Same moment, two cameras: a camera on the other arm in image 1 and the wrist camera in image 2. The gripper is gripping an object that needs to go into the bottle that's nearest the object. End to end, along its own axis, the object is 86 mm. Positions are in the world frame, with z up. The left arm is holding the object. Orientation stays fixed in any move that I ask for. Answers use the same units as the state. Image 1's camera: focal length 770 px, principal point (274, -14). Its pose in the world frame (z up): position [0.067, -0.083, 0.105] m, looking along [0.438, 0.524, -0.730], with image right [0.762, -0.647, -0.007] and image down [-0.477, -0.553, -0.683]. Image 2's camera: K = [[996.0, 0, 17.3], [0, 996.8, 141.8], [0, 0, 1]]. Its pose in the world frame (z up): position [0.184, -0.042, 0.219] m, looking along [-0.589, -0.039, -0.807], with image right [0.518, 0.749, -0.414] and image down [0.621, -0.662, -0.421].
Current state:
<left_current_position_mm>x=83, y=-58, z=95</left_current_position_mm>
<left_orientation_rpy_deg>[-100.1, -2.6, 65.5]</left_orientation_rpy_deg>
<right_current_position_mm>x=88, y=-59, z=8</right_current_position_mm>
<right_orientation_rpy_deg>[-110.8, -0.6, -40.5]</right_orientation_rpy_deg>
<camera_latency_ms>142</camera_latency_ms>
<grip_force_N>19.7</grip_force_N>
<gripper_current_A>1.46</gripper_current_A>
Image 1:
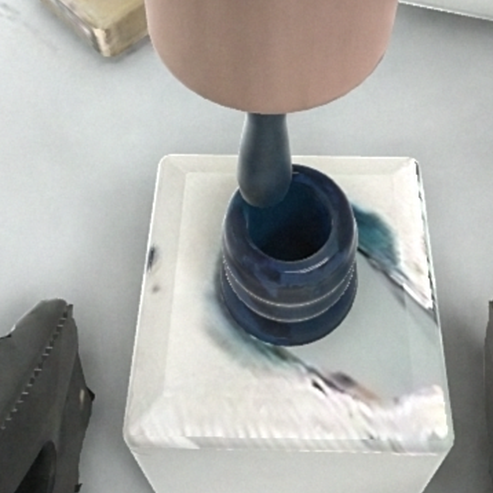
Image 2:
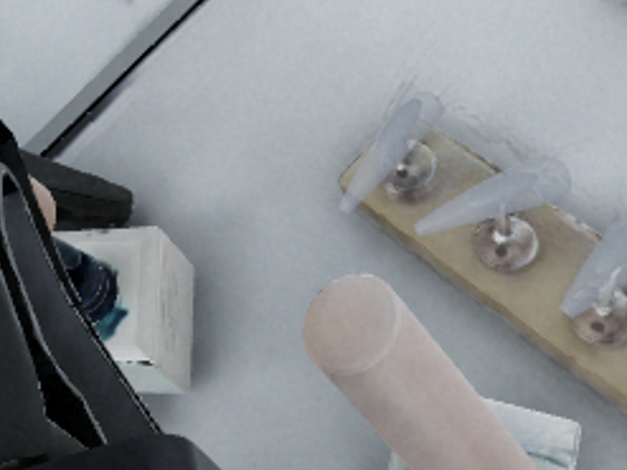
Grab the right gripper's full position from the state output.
x=88, y=-59, z=8
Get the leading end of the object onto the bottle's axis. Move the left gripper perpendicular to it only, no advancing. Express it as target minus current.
x=1, y=-3, z=0
